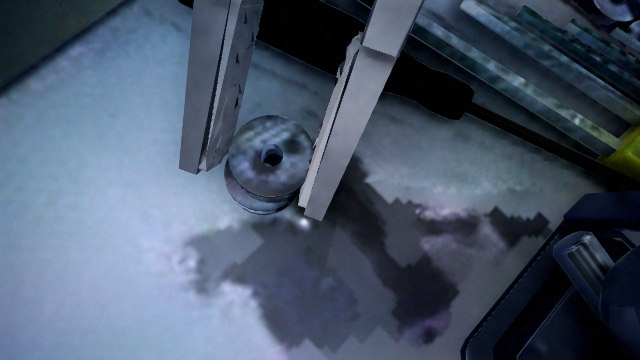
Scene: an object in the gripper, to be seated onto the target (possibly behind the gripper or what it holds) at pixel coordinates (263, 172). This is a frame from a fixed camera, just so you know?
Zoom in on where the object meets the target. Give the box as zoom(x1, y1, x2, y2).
zoom(220, 110, 390, 280)
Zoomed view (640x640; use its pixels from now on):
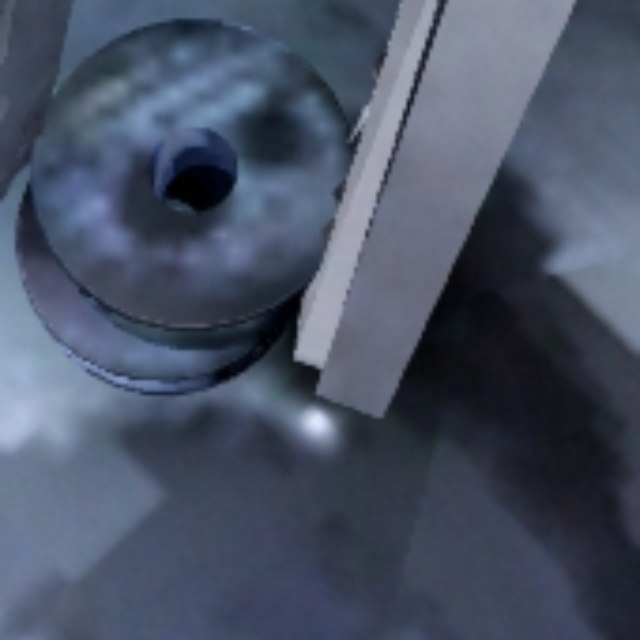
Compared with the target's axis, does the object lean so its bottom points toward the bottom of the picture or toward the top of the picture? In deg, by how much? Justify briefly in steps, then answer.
Bottom at (203, 203)
10 mm back along its center line: (192, 165)
If it were straight, that would be at (202, 167)
The difference has a component of 1.8 px toward the top of the picture
At about 14.5 px/mm, that's 1.8 / 14.5 = 0.1 mm
Its rear end leans asin(0.1 / 10) = 1° that way, so its bottom points toward the bottom of the picture
=> Down, 1°
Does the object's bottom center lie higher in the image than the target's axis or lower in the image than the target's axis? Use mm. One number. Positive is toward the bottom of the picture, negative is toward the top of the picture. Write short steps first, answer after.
Bottom at (203, 203), target at (164, 236)
Gap along the axis ≈ 3.9 mm
Pushed straight on, it lands at (203, 216)
Its miss has a component of 21.1 px toward the top of the picture
Scale that way ≈ 12.97 px/mm
Offset = 21.1 / 12.97 = 1.6 mm
=> -1.6
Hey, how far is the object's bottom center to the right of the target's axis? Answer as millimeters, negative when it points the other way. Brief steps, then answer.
Bottom at (203, 203), target at (164, 236)
Gap along the axis ≈ 3.9 mm
Pushed straight on, it lands at (203, 216)
Its miss has a component of 38.7 px to the right
Scale that way ≈ 13.41 px/mm
Offset = 38.7 / 13.41 = 2.9 mm
=> 2.9
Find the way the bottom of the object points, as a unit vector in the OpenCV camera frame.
[-0.04, 0.22, 0.98]
